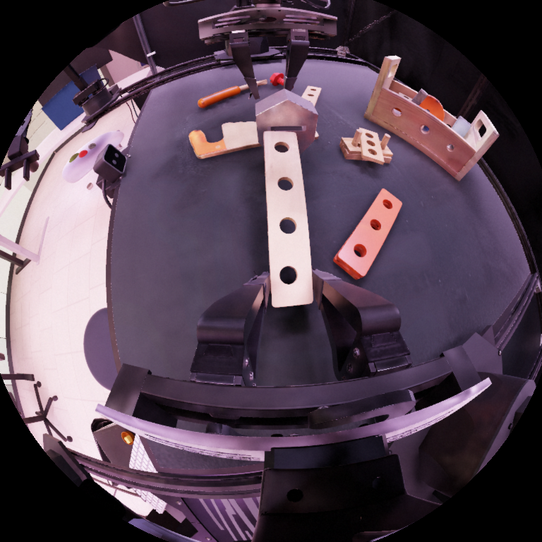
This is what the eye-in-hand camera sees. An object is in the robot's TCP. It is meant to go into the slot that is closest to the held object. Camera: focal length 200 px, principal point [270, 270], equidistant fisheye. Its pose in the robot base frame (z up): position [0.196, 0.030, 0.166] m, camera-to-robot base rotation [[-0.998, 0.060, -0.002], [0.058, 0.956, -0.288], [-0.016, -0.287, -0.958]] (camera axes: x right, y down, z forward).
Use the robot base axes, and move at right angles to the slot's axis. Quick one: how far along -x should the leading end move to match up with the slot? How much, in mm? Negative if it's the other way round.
7.3

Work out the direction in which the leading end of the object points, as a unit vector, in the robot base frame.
[-0.01, -0.98, 0.21]

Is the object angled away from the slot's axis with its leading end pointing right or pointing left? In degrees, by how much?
right, 3 degrees

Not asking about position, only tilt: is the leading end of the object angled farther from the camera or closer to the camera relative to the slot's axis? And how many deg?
closer, 12 degrees

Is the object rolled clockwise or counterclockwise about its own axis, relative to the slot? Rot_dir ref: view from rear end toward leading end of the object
clockwise

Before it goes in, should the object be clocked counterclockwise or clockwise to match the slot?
counterclockwise

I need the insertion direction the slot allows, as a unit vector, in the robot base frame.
[0.00, -1.00, 0.00]

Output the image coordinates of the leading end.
[279, 132]

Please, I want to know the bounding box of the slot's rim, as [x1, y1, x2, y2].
[270, 126, 303, 131]

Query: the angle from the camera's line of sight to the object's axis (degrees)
46 degrees

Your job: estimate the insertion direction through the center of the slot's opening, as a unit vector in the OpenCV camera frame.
[-0.06, -0.96, 0.29]

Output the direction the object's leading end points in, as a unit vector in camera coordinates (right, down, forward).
[-0.05, -1.00, 0.08]

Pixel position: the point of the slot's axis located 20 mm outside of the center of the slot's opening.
[289, 140]

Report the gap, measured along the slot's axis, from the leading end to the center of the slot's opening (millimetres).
6.0 mm

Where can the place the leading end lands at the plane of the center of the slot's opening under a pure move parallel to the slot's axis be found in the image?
[279, 129]
